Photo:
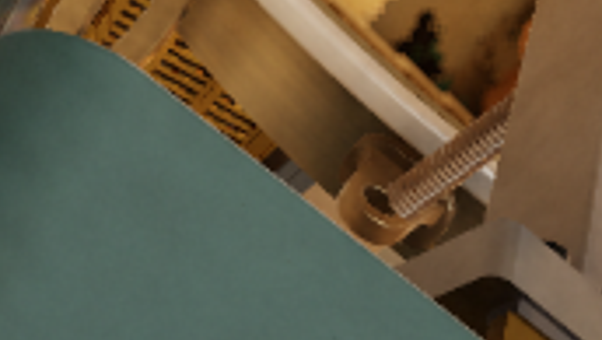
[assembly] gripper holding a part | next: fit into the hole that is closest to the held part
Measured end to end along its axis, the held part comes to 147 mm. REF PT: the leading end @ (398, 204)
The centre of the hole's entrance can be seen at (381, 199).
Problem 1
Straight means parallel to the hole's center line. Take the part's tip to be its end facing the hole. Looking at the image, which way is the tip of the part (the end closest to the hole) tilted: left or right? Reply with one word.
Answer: left

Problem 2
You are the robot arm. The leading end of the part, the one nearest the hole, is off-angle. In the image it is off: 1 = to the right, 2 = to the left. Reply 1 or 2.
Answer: 2

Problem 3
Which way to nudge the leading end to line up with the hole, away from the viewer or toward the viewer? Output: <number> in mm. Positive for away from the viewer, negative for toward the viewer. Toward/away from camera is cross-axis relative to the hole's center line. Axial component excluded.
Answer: 9.7

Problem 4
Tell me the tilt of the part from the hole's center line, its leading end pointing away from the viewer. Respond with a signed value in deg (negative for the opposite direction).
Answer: 3
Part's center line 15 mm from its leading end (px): (468, 151)
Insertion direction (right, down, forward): [-0.54, 0.80, 0.26]
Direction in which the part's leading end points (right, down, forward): [-0.72, 0.62, 0.33]
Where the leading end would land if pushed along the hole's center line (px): (376, 234)
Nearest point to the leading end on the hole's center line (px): (401, 171)
